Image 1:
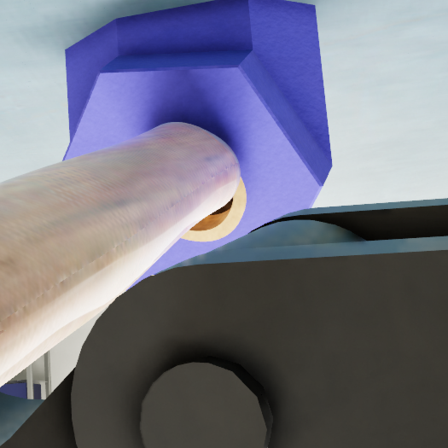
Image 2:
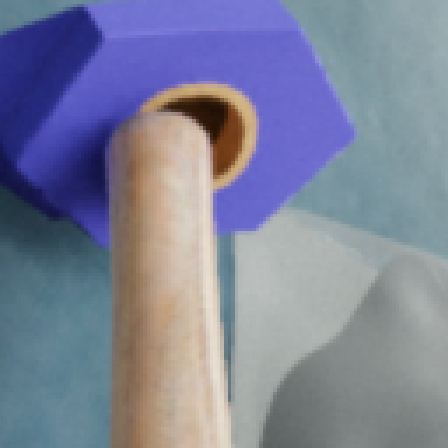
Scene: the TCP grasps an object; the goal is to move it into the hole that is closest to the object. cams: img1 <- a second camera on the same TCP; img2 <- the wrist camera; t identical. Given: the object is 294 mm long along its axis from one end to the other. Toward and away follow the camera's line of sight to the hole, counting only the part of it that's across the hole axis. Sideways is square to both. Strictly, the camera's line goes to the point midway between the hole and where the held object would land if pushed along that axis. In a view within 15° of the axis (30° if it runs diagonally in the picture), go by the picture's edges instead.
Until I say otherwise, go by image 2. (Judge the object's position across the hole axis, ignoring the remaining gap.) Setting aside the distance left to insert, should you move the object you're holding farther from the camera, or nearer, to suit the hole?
Farther

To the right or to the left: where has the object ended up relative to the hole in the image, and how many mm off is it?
To the left, 7.2 mm

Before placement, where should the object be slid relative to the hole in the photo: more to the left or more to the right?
It should be slid more to the right.

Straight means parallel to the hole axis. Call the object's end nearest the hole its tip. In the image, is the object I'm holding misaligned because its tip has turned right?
Yes
